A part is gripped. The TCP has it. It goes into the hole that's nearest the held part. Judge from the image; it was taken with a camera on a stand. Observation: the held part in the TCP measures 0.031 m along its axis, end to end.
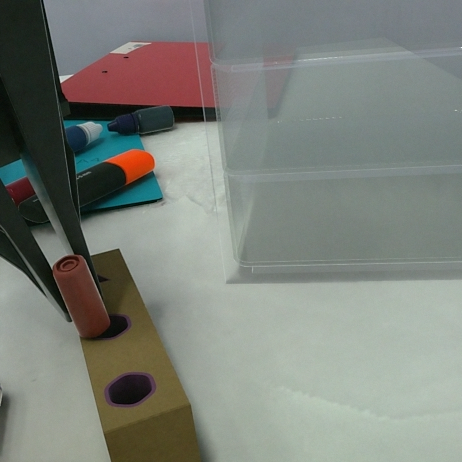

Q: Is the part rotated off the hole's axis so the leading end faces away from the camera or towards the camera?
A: away
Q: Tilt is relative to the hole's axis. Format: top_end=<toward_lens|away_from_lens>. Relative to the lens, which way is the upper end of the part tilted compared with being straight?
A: top_end=toward_lens
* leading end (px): (94, 326)
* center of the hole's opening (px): (109, 326)
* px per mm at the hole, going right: 2.7
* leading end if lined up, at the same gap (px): (107, 321)
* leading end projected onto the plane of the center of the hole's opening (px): (95, 331)
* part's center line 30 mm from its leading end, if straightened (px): (76, 256)
